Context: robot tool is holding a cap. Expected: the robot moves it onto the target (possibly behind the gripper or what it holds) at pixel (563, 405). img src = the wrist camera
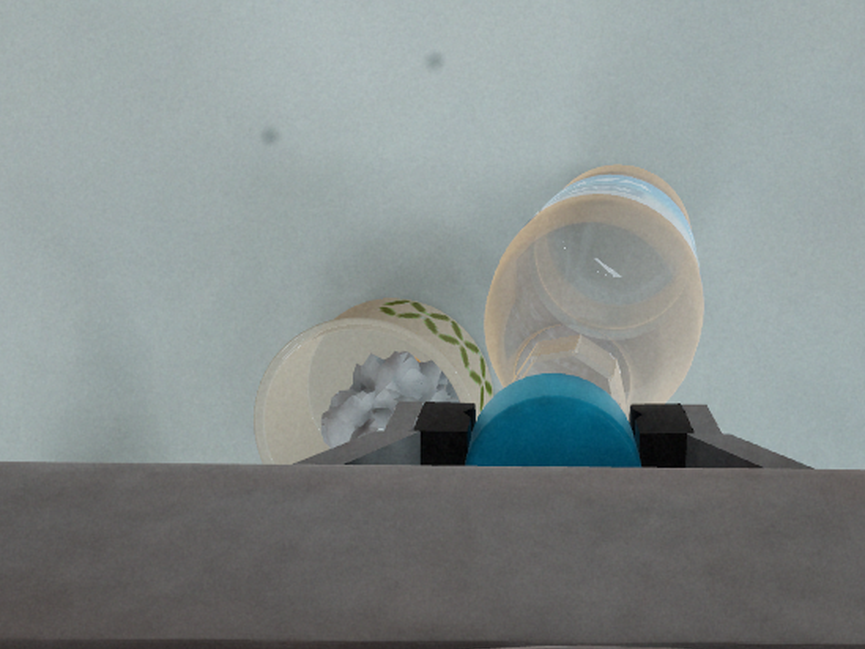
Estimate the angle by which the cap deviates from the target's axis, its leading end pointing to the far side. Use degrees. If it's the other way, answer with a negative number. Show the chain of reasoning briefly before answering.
If it were straight, the cap would be seen about 26° from end-on
It's seen about 23° from end-on
Its tail end leans 26 - 23 = 3° to the near side, so its leading end points to the far side
Answer: +3
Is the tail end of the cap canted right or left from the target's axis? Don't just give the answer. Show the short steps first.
Leading end at [552, 450]
10 mm back along its center line: [552, 473]
If it were straight, that would be at [544, 474]
The difference has a component of 7.4 px right
At about 5.7 px/mm, that's 7.4 / 5.7 = 1.3 mm
Its tail end leans asin(1.3 / 10) = 7° that way, so its leading end points left
Answer: Right
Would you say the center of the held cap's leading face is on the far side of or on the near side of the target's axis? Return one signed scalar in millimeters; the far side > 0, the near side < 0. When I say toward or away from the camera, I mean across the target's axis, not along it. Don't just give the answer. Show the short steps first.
Leading end at [552, 450], target at [563, 405]
Gap along the axis ≈ 22.2 mm
Pushed straight on, it lands at [565, 405]
Its miss has a component of 0.6 px to the near side
Scale that way ≈ 4.41 px/mm
Offset = 0.6 / 4.41 = 0.1 mm
Answer: -0.1
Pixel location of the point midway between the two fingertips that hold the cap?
[552, 436]
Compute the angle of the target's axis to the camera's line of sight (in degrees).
23 degrees
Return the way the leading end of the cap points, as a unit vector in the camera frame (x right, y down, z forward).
[-0.01, -0.12, 0.99]
